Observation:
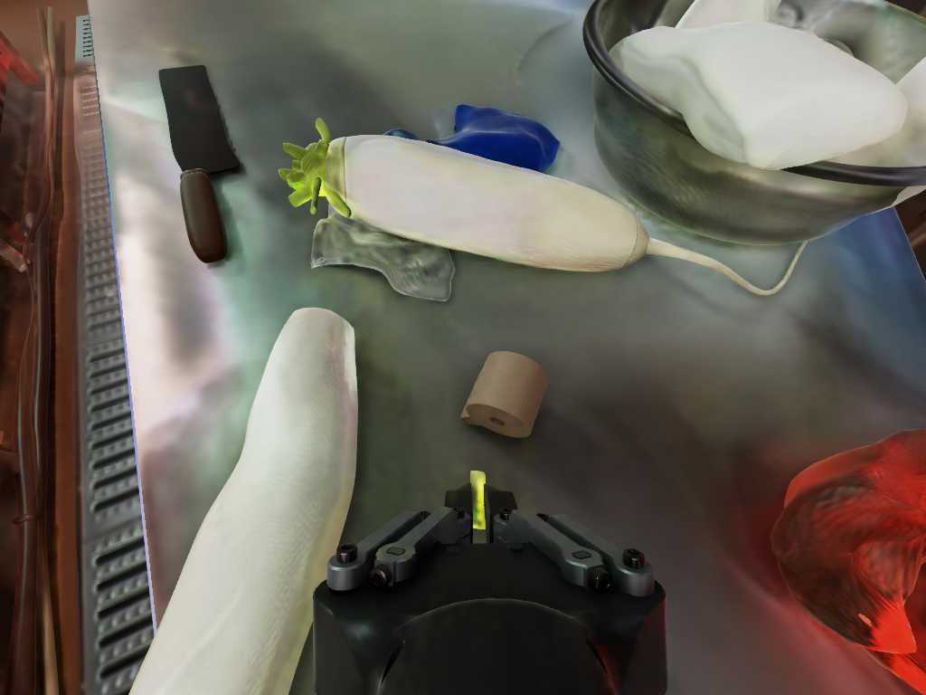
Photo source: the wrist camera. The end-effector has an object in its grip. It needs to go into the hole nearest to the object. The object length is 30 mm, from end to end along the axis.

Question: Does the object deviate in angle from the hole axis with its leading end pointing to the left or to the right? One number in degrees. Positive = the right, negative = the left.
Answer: -22

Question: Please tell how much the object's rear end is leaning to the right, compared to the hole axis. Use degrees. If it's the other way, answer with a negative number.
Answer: 22

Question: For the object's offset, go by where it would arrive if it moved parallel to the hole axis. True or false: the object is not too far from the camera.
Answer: True

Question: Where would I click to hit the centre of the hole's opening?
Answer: (497, 421)

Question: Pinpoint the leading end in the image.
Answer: (477, 470)

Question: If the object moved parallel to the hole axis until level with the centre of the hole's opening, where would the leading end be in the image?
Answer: (497, 419)

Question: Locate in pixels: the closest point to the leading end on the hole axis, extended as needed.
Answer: (477, 471)

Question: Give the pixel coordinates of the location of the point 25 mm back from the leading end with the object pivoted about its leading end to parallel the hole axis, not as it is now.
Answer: (459, 515)
